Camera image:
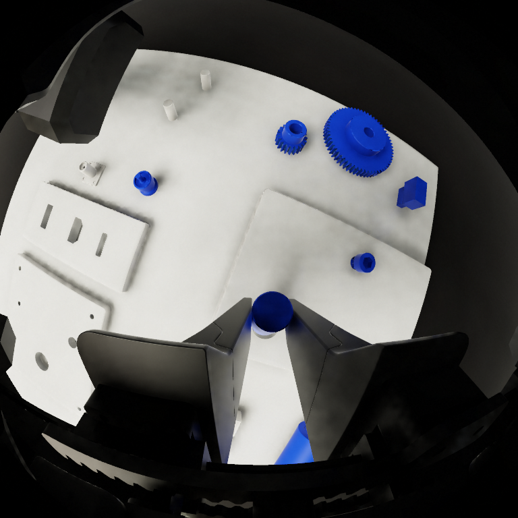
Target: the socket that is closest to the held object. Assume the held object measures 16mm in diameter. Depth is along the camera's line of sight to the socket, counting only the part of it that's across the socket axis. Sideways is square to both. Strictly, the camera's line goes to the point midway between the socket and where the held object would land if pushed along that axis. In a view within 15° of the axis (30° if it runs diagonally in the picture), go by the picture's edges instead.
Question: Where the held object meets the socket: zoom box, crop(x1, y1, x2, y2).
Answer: crop(210, 290, 350, 430)
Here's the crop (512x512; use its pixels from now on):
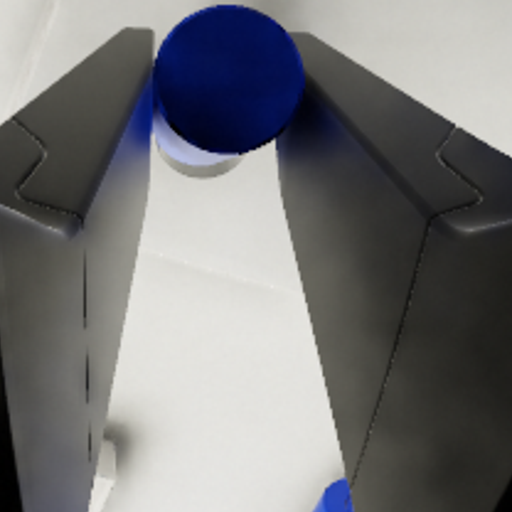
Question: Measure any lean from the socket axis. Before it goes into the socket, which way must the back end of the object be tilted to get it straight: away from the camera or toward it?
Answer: The back end must be tilted 18° away from the camera.
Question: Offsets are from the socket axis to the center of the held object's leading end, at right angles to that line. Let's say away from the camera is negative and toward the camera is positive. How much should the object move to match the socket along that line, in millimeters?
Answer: -4.7 mm
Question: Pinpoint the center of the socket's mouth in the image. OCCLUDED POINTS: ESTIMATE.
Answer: x=205, y=131
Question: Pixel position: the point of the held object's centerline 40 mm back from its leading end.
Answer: x=222, y=88
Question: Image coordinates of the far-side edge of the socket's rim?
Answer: x=229, y=171
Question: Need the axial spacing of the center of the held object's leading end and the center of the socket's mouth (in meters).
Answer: 0.0069 m
